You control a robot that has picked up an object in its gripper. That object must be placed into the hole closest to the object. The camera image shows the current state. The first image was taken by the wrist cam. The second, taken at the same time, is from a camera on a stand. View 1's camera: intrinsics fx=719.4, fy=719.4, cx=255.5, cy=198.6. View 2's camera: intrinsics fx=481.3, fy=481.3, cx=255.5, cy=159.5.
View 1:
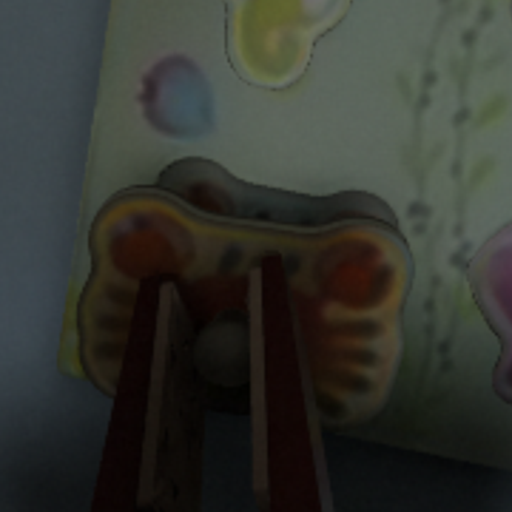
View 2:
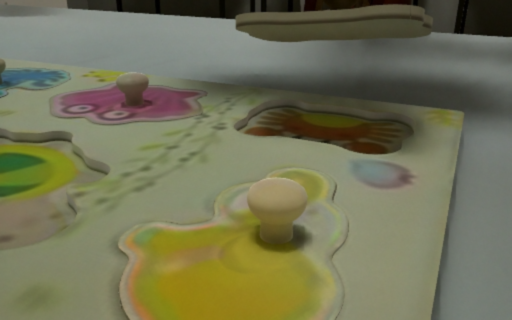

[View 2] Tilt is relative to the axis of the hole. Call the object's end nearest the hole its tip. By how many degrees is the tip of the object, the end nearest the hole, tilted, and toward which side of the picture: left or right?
2° to the right
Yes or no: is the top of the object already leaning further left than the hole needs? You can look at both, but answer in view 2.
yes
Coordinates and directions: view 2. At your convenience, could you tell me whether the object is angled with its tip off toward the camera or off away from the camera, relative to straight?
Toward
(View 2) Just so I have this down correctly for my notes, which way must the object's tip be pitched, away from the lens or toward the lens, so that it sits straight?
Away
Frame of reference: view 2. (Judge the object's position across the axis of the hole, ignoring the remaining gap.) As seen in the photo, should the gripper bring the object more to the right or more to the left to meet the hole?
It should bring it more to the left.
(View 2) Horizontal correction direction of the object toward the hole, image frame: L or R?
L
